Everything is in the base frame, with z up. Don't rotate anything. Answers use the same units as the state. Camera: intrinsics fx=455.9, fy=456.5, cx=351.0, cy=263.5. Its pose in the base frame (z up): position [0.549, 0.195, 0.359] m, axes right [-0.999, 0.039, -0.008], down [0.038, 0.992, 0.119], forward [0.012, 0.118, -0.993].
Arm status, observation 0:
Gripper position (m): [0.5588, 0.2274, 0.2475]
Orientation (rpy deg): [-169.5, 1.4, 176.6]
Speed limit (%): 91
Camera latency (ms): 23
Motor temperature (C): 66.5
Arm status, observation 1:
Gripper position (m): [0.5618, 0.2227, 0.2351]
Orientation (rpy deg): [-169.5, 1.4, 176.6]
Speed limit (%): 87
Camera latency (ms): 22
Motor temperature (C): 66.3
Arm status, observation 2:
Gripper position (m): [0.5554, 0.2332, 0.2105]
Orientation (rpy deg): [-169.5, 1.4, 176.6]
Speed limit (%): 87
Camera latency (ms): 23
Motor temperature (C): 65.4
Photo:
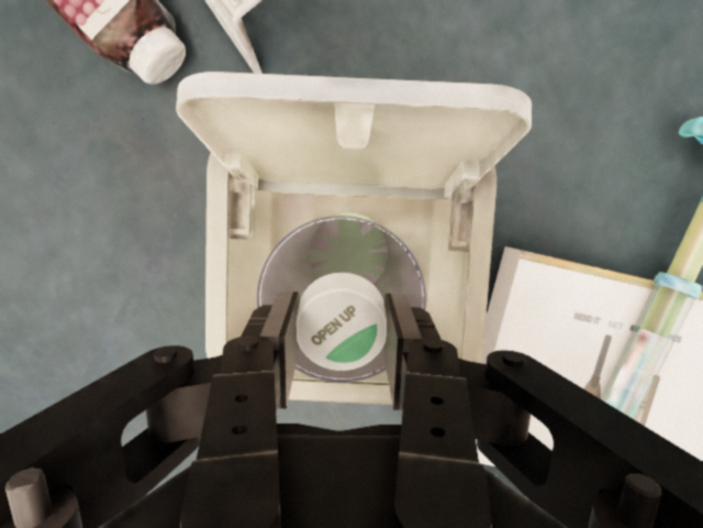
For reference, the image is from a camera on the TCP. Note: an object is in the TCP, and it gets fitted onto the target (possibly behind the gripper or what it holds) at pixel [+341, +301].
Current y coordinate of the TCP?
0.2332
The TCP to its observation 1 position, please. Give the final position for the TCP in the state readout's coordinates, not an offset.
[0.5618, 0.2227, 0.2351]
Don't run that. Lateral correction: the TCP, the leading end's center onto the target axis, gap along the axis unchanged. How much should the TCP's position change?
[0.0007, -0.0005, 0.0000]
